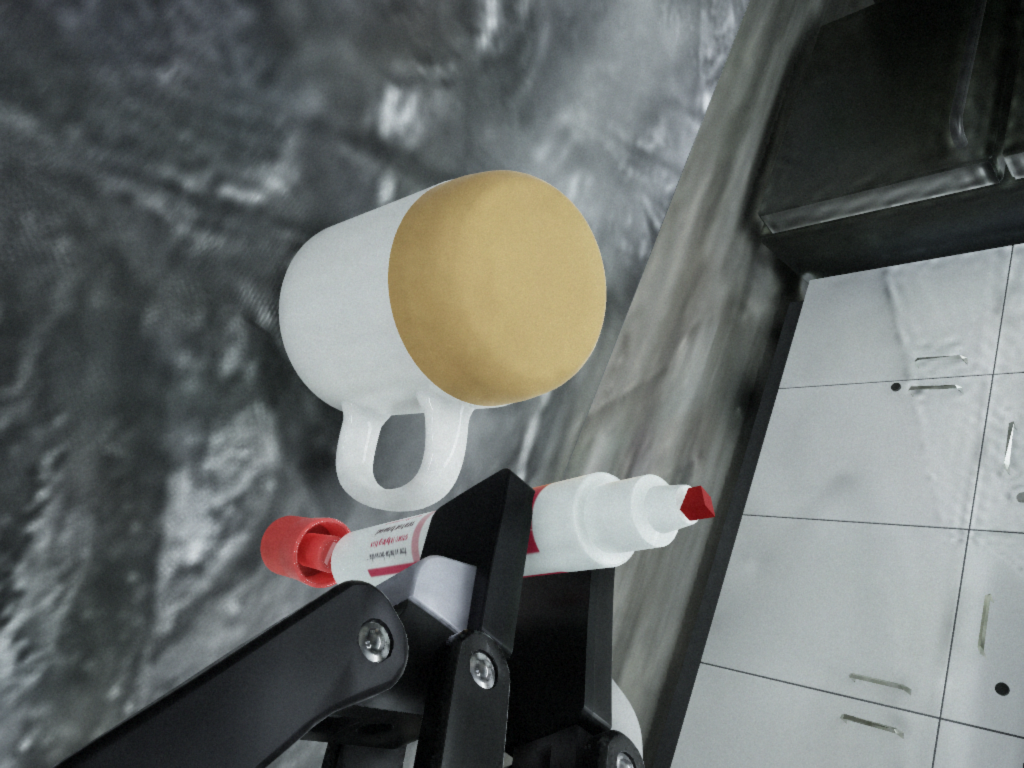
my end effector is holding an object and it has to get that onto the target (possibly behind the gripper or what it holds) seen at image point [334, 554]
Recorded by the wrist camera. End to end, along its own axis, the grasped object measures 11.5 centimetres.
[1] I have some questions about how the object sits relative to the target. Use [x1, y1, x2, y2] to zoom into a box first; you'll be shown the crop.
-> [270, 520, 410, 660]
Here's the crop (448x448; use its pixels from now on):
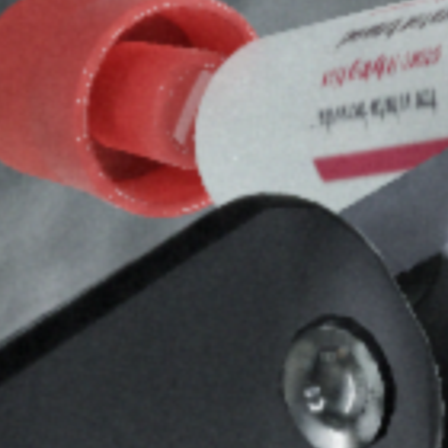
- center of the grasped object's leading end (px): (284, 137)
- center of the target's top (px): (205, 111)
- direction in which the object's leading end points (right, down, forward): [-0.63, 0.25, 0.74]
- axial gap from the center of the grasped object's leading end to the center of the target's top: 4.1 mm
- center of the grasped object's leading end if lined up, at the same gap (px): (230, 116)
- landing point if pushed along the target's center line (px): (259, 132)
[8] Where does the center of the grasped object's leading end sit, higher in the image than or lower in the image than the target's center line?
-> lower
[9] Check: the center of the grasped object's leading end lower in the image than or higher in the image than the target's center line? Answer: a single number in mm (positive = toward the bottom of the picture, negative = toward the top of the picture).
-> 0.8
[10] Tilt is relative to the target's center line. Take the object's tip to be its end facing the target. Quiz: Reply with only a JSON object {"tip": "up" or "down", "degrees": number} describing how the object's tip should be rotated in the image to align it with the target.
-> {"tip": "up", "degrees": 10}
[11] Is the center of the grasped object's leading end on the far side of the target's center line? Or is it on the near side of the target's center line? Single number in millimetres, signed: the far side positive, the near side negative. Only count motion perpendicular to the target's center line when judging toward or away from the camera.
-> 5.5
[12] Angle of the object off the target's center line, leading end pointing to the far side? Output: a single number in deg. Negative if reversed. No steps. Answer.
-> 5
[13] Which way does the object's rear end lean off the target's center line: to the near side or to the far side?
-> near side
